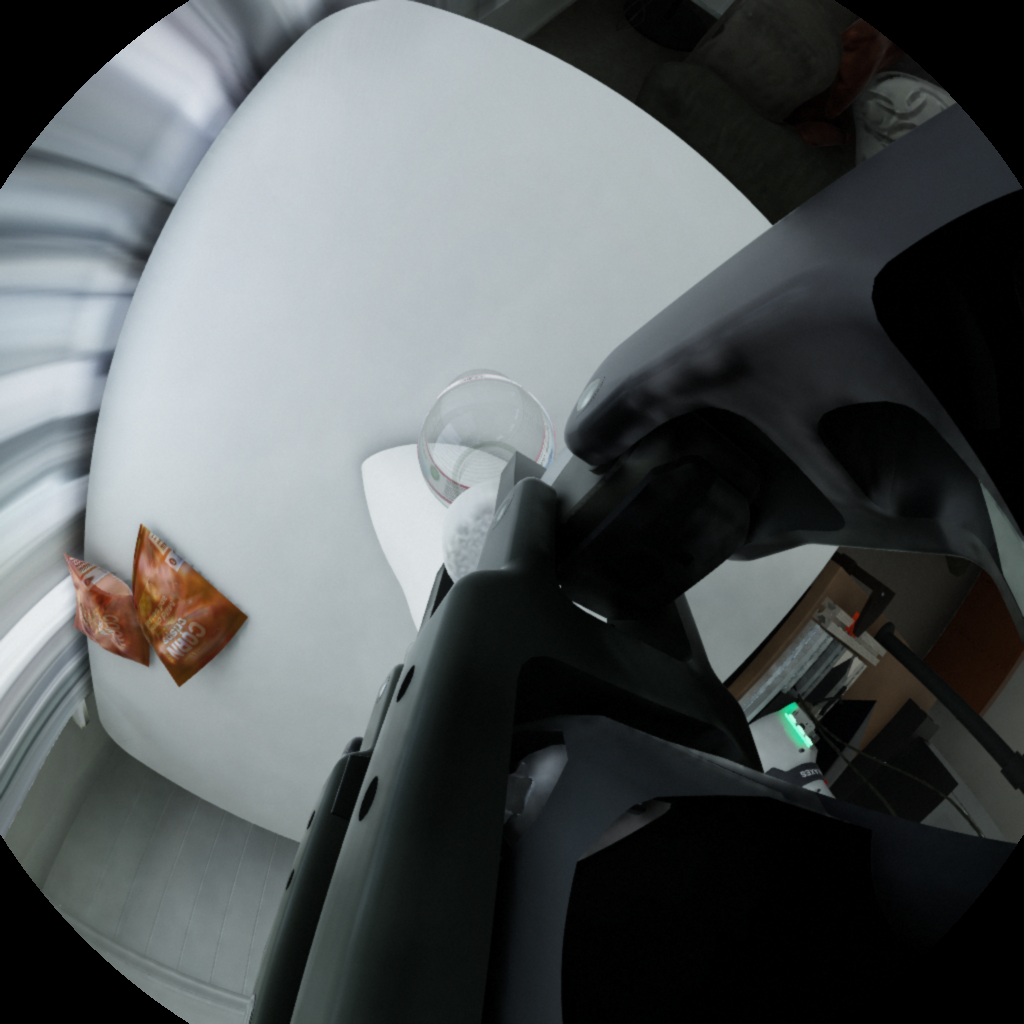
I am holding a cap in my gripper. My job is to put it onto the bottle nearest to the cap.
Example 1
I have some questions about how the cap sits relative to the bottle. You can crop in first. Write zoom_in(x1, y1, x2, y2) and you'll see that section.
zoom_in(380, 400, 610, 630)
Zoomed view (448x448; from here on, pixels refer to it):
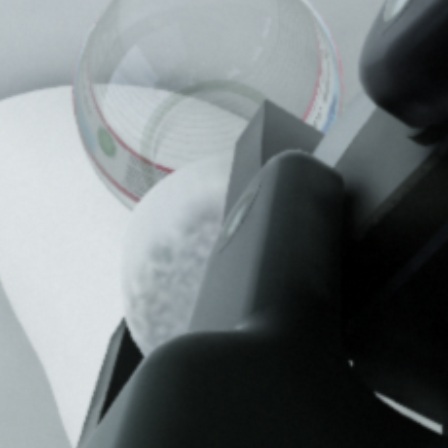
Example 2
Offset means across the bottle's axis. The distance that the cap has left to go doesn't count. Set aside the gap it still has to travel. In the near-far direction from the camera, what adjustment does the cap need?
Move it farther from the camera.
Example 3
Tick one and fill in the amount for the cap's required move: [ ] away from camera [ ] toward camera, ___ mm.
Away from camera, 2 mm
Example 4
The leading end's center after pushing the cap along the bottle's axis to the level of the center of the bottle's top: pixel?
(219, 162)
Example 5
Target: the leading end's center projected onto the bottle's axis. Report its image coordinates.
(233, 270)
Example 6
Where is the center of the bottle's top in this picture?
(219, 174)
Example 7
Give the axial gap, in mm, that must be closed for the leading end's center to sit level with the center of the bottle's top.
37 mm
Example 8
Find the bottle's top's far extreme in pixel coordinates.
(228, 235)
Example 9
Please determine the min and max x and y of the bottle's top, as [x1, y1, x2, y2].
[153, 110, 284, 234]
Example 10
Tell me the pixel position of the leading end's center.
(232, 255)
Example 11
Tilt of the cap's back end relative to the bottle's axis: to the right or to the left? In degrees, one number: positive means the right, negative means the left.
4
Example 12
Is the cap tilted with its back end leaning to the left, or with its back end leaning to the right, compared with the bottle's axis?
right
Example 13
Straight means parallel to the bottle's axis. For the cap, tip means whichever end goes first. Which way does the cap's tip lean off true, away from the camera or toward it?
Toward
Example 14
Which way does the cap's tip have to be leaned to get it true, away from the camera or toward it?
Away
